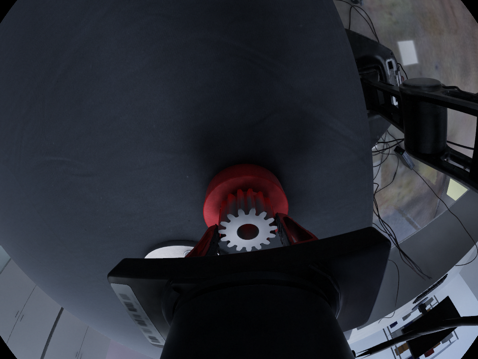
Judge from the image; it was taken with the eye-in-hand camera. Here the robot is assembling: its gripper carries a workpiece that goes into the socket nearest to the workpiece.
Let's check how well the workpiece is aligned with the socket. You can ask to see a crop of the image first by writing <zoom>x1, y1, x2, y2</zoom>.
<zoom>190, 170, 290, 270</zoom>
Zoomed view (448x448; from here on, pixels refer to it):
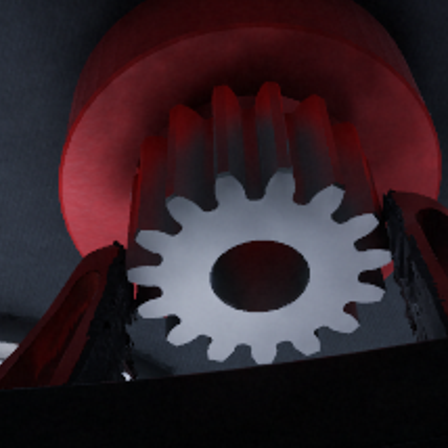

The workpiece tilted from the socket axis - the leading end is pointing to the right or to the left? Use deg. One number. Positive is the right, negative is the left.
1.0

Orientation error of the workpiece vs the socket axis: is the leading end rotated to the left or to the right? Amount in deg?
1.0 degrees right

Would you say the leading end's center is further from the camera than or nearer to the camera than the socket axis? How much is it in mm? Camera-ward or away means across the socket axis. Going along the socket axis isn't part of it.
6.0 mm nearer

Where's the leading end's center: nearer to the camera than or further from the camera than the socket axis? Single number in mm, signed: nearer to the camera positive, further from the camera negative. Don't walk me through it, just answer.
6.0

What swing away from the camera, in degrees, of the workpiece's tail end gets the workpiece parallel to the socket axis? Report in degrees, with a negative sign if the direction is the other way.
-0.1
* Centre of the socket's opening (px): [252, 197]
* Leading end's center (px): [251, 181]
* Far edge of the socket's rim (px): [262, 285]
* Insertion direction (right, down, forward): [-0.04, -0.46, 0.89]
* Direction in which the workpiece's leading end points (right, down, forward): [-0.02, -0.47, 0.88]
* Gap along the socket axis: 3.0 mm
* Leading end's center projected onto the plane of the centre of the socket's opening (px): [250, 172]
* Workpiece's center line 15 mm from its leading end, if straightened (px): [257, 235]
